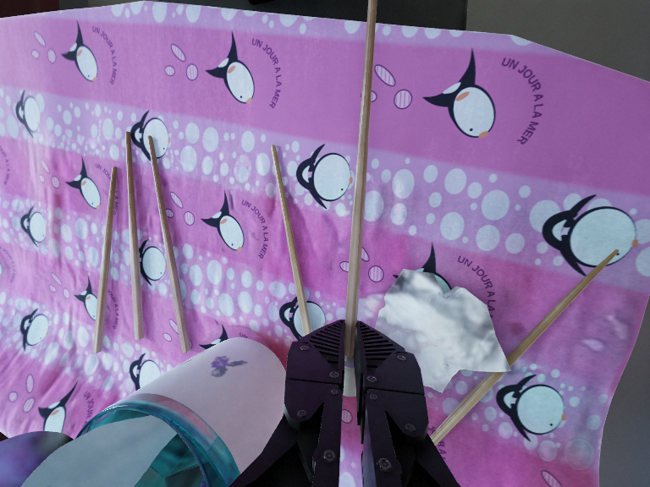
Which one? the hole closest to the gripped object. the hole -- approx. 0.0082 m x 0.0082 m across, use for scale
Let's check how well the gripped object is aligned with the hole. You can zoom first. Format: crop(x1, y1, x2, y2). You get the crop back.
crop(290, 300, 390, 400)
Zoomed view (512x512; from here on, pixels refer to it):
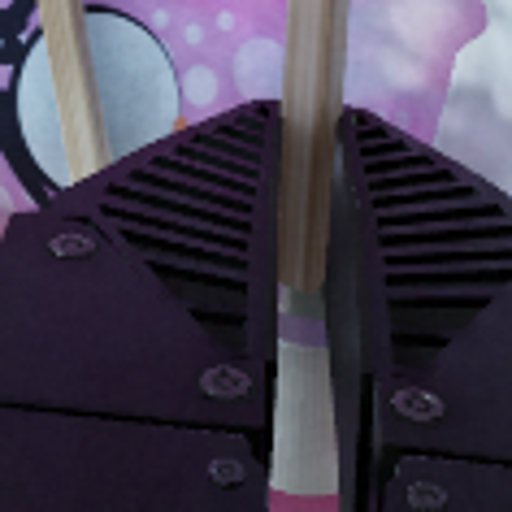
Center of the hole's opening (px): (310, 300)
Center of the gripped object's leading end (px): (299, 287)
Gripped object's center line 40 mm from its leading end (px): (318, 18)
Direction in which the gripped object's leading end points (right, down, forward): [-0.05, 0.99, 0.15]
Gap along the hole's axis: 2.9 mm
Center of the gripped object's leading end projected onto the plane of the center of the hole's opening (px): (298, 306)
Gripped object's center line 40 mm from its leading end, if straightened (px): (313, 16)
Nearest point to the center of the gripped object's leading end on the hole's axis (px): (311, 281)
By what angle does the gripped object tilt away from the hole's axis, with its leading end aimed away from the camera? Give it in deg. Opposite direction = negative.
1
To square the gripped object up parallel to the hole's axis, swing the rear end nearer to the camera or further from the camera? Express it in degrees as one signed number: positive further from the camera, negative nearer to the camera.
1
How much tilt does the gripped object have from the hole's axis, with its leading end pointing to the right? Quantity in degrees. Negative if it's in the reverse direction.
-1
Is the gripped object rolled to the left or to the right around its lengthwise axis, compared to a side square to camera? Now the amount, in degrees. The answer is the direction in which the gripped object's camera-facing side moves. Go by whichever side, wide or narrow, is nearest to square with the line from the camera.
Hard to tell from this view: somewhere between 45° left and 10° left. A closer look or another angle would help.
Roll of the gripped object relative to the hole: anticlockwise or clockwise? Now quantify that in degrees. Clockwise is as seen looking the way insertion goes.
Hard to tell from this view: probably between 27° clockwise and 7° anticlockwise. A closer look or another angle would help.
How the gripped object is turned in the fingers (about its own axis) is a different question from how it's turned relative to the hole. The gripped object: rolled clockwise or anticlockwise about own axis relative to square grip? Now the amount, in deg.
Hard to tell from this view: somewhere between 54° clockwise and 20° clockwise. I'd look again from closer, or from another side.
